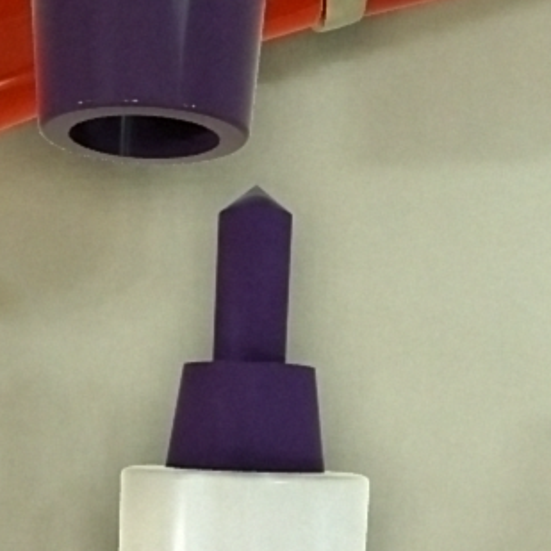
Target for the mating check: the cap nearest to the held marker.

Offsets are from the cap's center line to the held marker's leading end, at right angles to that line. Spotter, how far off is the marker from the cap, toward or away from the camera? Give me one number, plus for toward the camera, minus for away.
+8 mm
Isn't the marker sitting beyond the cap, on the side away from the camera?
No
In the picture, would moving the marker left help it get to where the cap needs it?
Yes
